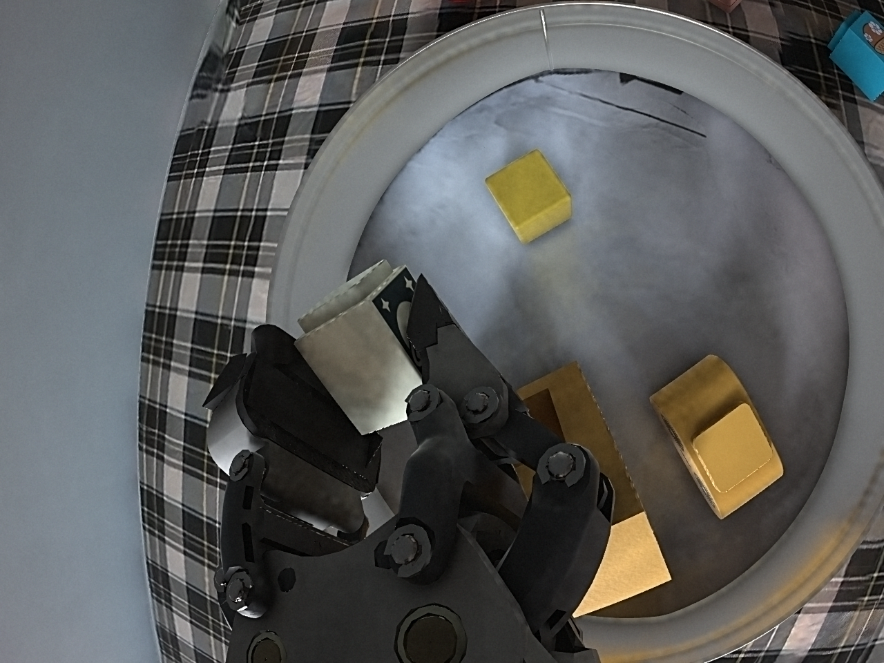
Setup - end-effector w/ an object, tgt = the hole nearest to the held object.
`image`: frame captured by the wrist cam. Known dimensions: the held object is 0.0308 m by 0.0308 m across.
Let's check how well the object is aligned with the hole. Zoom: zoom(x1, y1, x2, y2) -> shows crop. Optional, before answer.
zoom(280, 200, 660, 580)
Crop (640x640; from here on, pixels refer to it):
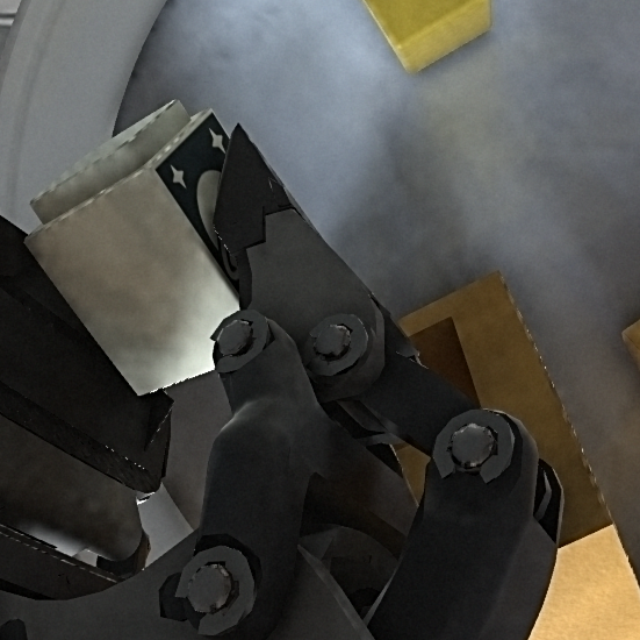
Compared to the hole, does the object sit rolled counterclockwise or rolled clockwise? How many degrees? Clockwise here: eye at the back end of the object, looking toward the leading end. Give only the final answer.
Clockwise, 12°
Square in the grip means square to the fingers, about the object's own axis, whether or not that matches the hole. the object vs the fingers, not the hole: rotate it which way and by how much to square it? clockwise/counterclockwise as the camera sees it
counterclockwise, 10°
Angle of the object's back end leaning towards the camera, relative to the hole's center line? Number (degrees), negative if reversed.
-6
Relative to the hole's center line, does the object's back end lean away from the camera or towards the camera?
Away
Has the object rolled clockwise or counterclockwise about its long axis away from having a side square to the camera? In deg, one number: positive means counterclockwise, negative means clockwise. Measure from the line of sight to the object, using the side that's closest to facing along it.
-34
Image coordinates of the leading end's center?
[226, 326]
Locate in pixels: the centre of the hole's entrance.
[393, 393]
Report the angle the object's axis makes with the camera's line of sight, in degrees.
70°
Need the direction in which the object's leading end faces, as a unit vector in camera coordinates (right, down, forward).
[0.52, 0.81, 0.26]
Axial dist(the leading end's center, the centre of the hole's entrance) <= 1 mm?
No
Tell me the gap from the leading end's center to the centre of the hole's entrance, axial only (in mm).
32.3 mm
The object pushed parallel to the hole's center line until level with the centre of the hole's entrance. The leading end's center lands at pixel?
[308, 435]
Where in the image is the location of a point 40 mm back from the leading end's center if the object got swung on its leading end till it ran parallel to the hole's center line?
[104, 159]
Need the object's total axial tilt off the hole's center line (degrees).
6°
